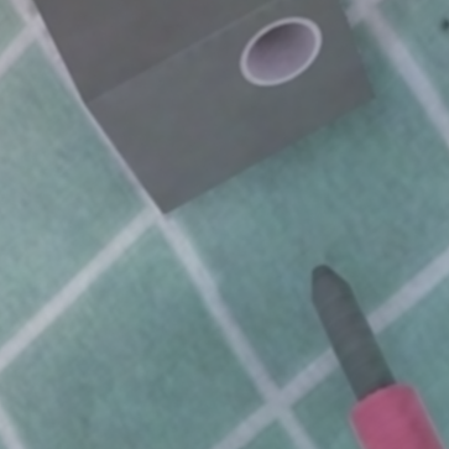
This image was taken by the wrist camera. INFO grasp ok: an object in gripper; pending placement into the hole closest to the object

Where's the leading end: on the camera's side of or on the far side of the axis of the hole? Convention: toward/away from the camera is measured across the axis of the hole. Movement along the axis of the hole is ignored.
Camera's side

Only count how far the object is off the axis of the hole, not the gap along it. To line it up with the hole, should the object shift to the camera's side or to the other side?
the other side

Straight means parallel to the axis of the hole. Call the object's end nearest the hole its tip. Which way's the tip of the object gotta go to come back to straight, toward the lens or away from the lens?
Toward

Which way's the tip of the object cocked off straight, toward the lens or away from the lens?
Away

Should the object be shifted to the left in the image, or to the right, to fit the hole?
It should be shifted to the right.

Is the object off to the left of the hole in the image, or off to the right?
It's off to the left.

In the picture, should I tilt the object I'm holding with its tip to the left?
Yes

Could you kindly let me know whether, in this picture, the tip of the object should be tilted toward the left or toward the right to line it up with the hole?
The tip should be tilted toward the left.
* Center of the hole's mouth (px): (281, 52)
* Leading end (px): (319, 268)
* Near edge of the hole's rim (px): (269, 29)
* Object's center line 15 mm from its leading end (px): (367, 373)
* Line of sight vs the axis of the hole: 51°
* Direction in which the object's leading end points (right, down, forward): [-0.38, -0.82, 0.43]
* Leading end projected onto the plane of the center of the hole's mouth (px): (204, 60)
